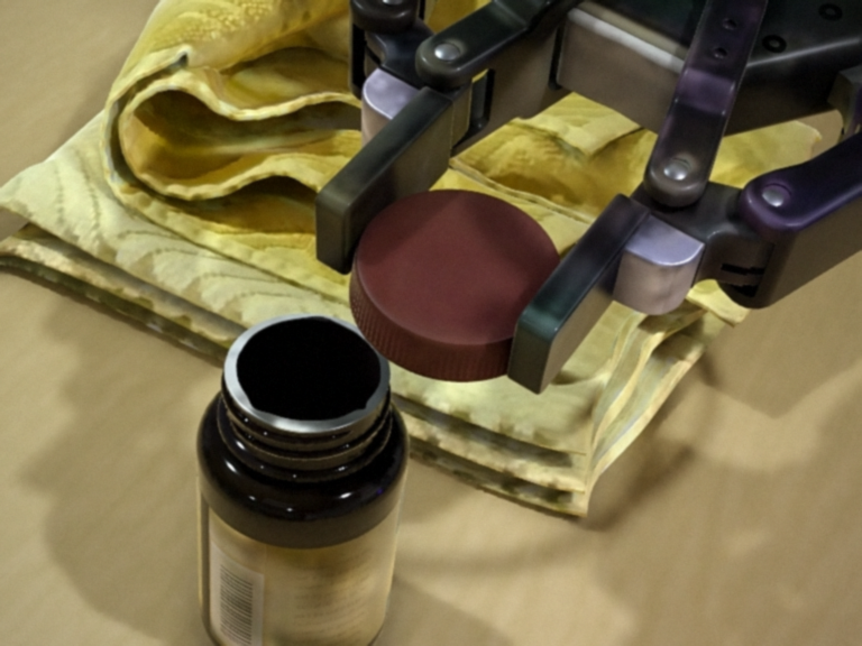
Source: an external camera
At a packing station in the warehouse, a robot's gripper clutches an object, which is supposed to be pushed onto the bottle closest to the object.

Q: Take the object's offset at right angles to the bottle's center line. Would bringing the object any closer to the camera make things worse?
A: Yes

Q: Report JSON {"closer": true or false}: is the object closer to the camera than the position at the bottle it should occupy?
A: {"closer": true}

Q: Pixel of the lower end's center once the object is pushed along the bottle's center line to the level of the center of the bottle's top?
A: (440, 387)

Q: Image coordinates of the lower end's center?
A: (453, 298)

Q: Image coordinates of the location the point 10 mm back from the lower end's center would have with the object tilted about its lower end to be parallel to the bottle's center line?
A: (459, 260)

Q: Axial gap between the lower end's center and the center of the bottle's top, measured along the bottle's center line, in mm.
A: 25.6 mm

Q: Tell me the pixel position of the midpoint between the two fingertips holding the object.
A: (424, 303)

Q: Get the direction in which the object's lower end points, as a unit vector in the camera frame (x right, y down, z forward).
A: [-0.09, 0.62, 0.78]

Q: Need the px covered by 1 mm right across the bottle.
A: 4.8

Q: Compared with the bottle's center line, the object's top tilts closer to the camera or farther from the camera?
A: Closer

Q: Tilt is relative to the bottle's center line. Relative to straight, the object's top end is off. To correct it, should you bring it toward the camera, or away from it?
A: away

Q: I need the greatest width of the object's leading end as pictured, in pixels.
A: 210 px

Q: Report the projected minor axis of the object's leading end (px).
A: 160 px

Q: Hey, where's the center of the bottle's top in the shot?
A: (308, 369)
